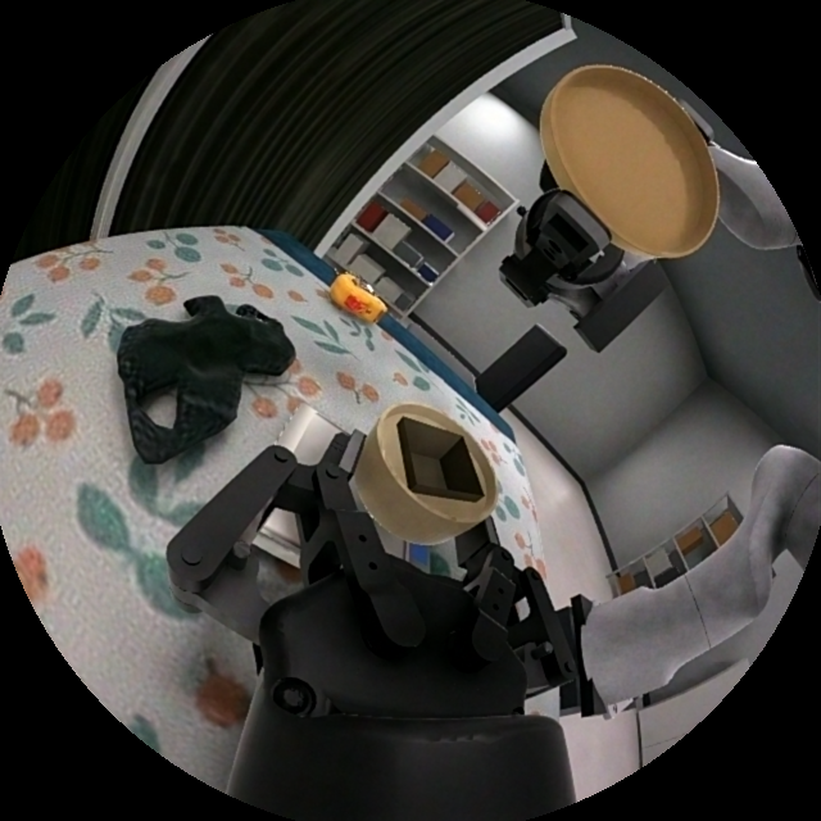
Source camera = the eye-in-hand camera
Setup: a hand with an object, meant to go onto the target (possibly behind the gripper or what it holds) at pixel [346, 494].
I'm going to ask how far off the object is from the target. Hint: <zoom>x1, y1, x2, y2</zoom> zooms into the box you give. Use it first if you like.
<zoom>110, 350, 520, 760</zoom>
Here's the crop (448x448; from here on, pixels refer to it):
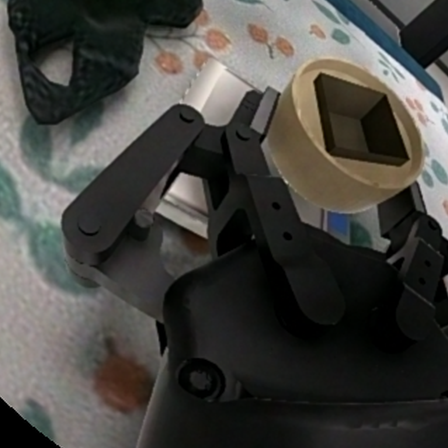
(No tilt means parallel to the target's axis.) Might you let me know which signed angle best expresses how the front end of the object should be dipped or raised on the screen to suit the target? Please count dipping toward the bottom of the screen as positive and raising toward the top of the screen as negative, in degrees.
-6.4°
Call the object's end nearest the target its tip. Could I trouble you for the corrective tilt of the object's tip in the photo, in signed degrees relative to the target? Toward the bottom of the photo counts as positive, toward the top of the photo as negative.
-6.4°
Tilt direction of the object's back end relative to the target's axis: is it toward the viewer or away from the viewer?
Toward
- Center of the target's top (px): (258, 157)
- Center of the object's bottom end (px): (329, 150)
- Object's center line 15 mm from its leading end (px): (347, 133)
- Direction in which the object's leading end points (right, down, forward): [-0.52, 0.67, 0.52]
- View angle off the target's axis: 43.0°
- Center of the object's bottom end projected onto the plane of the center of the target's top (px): (282, 184)
